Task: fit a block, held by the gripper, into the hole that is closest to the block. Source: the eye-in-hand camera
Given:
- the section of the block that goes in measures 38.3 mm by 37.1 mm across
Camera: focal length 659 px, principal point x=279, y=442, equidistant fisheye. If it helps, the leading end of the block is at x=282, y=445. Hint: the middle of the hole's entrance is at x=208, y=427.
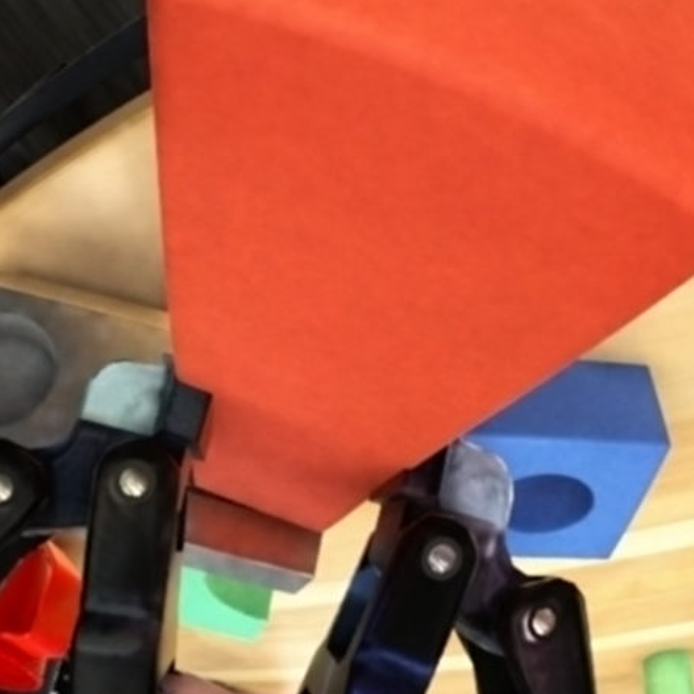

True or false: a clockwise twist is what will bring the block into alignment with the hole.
False
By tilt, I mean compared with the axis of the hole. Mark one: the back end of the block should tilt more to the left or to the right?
right
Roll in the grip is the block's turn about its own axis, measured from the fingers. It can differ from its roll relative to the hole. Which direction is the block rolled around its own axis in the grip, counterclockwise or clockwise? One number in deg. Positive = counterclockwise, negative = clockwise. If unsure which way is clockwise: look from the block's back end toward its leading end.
-6
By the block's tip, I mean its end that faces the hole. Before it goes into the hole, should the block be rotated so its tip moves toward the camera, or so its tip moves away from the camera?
It should be rotated so its tip moves toward the camera.
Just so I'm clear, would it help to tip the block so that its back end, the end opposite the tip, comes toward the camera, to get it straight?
No
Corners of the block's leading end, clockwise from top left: x=243, y=359, x=367, y=406, x=323, y=535, x=193, y=486
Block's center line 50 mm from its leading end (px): x=310, y=386
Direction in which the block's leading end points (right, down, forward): [-0.11, 0.24, 0.97]
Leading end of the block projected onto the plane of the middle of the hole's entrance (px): x=279, y=452
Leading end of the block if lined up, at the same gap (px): x=210, y=419
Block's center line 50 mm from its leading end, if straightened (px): x=332, y=347
